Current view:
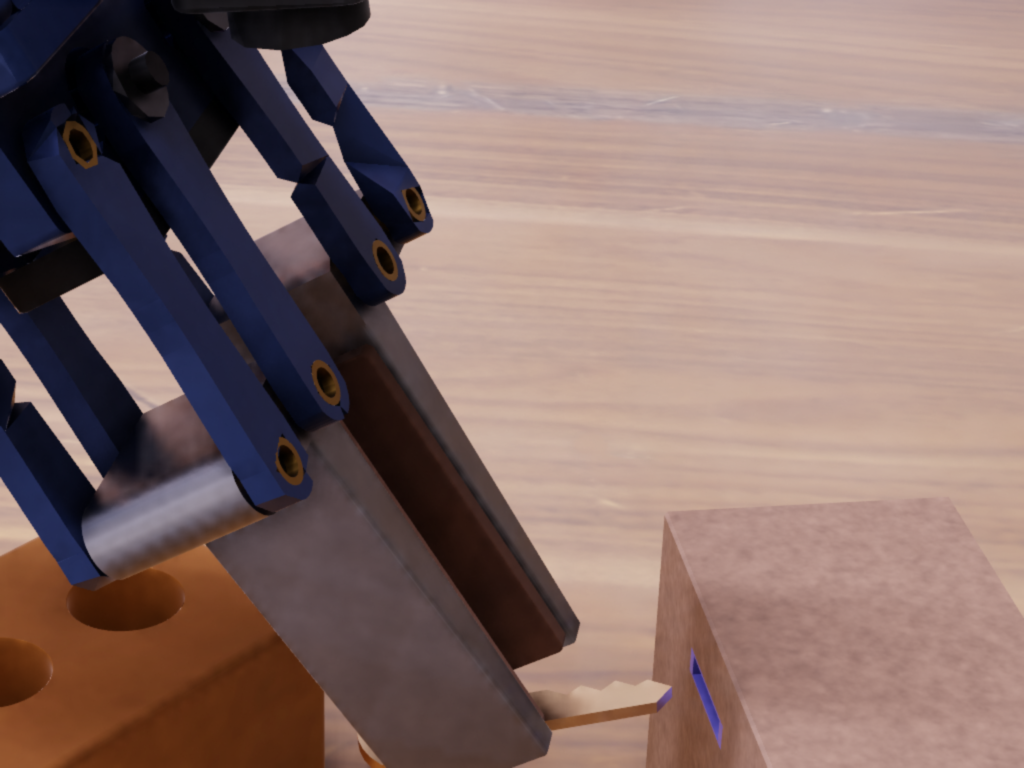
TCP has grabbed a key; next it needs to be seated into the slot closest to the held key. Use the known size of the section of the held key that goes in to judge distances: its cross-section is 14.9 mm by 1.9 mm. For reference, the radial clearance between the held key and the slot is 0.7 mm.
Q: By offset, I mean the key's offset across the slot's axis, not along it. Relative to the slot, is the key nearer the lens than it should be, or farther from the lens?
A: Nearer

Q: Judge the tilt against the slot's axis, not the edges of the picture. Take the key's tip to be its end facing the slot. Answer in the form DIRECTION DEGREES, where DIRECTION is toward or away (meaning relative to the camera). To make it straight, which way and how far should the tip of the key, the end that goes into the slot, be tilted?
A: away 3

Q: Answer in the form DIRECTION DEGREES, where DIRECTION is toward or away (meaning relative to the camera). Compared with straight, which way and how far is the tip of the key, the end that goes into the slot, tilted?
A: toward 3

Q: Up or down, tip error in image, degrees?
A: Up 5°

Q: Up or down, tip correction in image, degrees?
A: Down 5°

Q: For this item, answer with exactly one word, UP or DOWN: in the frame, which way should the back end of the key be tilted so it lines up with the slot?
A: UP

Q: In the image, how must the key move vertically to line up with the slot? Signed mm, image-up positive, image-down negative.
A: -1.0 mm
